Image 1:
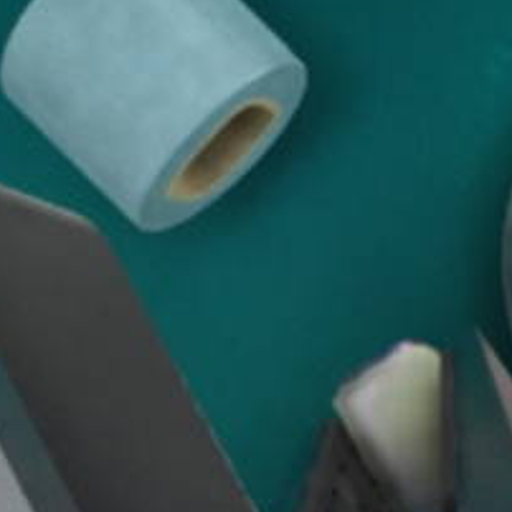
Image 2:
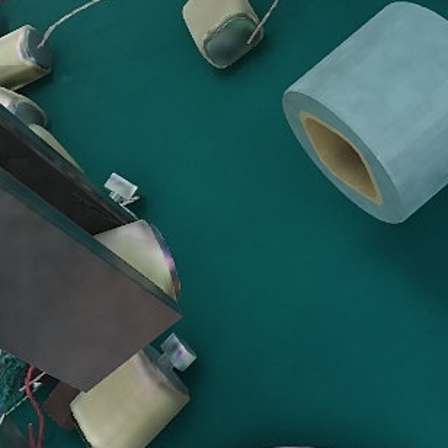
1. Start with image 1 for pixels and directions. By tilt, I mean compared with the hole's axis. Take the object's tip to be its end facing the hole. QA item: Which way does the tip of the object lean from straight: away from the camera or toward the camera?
The tip leans 14° away from the camera.
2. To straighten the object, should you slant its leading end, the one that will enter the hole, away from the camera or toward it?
toward
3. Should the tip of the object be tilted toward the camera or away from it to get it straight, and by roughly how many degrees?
Toward the camera, 14°
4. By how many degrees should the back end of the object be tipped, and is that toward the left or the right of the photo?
14°, toward the right.
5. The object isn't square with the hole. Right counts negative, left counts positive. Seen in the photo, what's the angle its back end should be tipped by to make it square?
-14°
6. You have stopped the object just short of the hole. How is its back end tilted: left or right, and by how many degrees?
Left, 14°
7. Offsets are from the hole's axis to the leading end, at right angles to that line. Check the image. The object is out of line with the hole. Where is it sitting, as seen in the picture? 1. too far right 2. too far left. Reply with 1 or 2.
2
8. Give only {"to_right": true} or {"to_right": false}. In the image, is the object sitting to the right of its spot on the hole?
{"to_right": false}
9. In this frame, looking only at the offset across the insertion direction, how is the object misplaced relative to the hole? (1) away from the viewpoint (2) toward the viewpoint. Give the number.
2
